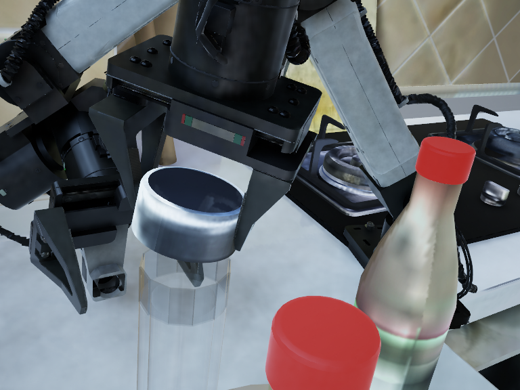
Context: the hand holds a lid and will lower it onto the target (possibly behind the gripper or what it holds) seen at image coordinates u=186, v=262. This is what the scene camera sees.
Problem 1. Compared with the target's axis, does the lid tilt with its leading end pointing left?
yes
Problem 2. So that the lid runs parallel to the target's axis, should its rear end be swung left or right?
left
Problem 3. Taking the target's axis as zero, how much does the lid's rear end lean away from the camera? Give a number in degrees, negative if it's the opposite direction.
1
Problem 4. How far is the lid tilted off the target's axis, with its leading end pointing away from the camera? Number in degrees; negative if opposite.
-1
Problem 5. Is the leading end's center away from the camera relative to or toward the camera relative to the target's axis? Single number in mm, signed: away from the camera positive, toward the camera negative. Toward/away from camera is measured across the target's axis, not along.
-4.0
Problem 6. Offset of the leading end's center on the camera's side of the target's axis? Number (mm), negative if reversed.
4.0
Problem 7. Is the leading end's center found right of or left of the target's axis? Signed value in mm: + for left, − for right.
1.7
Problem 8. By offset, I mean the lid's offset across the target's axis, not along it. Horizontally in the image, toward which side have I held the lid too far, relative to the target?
The left.
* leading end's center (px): (185, 232)
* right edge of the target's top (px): (231, 265)
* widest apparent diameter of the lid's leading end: 107 px
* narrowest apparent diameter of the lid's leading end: 51 px
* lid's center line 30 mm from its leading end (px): (196, 190)
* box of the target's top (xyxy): [139, 239, 231, 290]
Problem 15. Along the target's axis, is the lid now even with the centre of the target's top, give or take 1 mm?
no
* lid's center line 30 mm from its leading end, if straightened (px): (187, 189)
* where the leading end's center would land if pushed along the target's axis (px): (183, 266)
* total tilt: 10°
